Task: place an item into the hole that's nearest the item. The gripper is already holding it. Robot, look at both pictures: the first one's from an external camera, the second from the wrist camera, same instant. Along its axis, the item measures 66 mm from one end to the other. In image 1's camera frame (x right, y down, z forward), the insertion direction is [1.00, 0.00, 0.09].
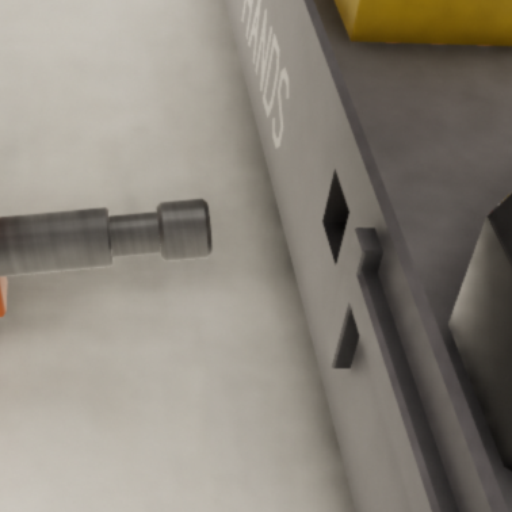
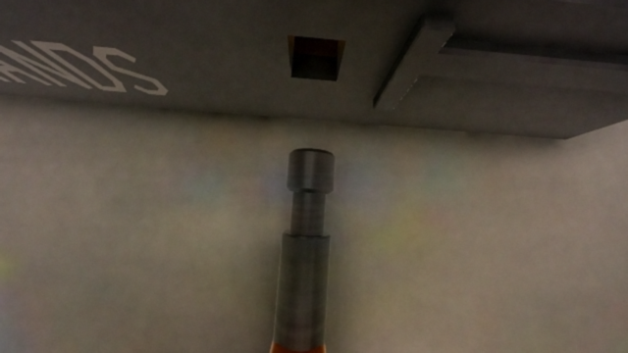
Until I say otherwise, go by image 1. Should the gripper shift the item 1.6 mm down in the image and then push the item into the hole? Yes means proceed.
No. That move goes the wrong way. Swing the item's tail end 6 degrees up in the image and 5 degrees closer to the camera, pivoting on its leading end. Shift the item 1.6 mm up in the image. Then slide it straight in.
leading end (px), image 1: (209, 227)
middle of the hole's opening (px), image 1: (335, 217)
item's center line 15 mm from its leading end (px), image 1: (97, 238)
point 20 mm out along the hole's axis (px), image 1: (188, 216)
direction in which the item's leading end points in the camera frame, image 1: [1.00, -0.09, 0.00]
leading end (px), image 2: (312, 153)
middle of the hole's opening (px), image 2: (315, 61)
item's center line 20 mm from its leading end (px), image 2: (303, 275)
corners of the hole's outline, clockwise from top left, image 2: (287, 35), (346, 40), (336, 81), (290, 77)
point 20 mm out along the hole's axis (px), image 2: (307, 166)
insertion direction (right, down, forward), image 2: [0.06, -0.97, 0.23]
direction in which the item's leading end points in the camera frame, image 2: [0.07, -0.99, 0.10]
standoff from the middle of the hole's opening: 17.1 mm
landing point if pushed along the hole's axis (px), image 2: (317, 67)
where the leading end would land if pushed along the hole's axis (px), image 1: (334, 228)
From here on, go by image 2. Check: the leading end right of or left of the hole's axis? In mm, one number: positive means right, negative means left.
0.6
